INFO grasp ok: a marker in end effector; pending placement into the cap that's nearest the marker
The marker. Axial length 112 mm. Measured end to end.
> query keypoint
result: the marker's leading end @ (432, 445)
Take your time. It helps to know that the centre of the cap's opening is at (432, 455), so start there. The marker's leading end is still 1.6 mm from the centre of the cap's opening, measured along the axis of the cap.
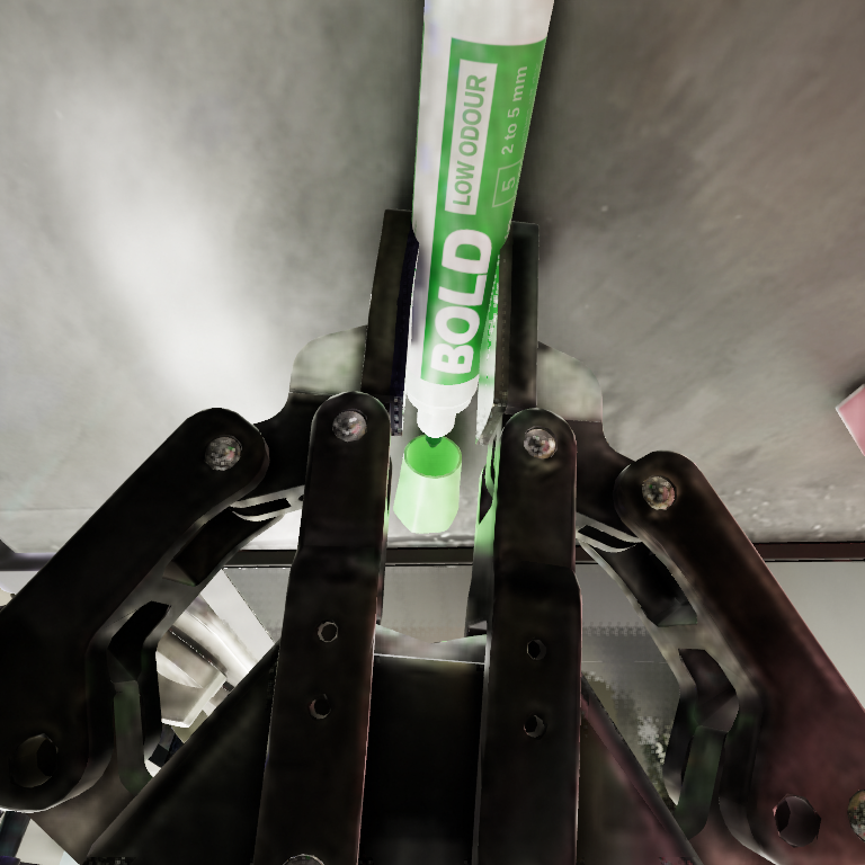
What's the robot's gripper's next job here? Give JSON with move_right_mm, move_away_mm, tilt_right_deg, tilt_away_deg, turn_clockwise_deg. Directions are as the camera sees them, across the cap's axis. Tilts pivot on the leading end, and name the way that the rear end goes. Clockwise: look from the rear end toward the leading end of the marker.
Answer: {"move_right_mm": 0.4, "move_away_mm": -1.9, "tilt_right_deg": 0, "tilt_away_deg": 0, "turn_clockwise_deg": 0}
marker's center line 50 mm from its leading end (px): (453, 280)
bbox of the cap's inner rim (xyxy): [406, 435, 459, 476]
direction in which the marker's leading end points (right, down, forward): [-0.08, 0.67, 0.74]
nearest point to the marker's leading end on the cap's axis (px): (433, 451)
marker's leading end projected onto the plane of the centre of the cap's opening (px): (432, 449)
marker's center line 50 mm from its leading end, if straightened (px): (454, 279)
